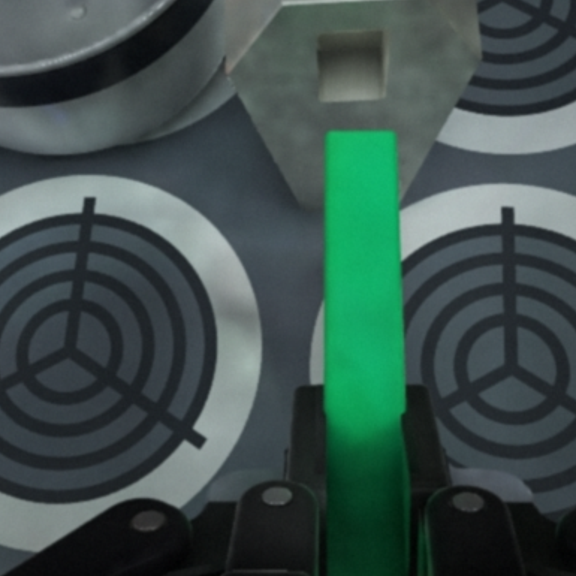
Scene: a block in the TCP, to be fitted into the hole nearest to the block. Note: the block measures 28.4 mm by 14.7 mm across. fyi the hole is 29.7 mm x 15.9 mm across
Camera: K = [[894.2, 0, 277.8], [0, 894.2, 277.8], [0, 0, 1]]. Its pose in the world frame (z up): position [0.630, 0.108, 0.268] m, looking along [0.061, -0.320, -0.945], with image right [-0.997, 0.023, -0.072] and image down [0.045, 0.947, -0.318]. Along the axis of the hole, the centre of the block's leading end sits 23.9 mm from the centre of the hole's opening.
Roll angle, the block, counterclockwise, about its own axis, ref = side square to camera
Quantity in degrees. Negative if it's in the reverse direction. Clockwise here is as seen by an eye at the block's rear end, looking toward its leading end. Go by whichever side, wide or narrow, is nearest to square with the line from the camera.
-3

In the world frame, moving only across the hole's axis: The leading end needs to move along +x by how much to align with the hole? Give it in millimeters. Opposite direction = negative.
0.0

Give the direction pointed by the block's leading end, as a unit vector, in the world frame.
[-0.04, -1.00, -0.08]

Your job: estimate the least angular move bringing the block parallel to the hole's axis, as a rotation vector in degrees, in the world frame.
[-5, 0, 2]

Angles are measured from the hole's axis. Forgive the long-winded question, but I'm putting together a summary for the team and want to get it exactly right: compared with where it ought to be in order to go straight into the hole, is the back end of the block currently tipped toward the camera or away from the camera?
Toward

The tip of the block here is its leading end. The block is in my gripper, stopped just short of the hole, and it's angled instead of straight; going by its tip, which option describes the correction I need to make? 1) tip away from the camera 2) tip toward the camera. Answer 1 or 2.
2

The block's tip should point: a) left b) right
a

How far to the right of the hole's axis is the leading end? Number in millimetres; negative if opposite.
0.0

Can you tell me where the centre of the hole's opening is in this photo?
(352, 67)

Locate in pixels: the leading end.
(358, 163)

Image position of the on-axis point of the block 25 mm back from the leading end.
(359, 268)

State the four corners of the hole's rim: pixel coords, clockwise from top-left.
(315, 31), (391, 27), (385, 99), (319, 102)

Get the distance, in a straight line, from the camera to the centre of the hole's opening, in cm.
20.9 cm

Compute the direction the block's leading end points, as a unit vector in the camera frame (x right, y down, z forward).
[0.02, -0.92, 0.39]

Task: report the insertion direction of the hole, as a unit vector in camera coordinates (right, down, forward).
[-0.02, -0.95, 0.32]

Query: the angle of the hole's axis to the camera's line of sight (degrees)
58

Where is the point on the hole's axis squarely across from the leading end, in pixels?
(358, 163)

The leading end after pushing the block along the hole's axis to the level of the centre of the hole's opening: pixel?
(352, 68)

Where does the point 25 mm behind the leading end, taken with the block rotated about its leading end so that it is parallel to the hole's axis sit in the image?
(364, 272)
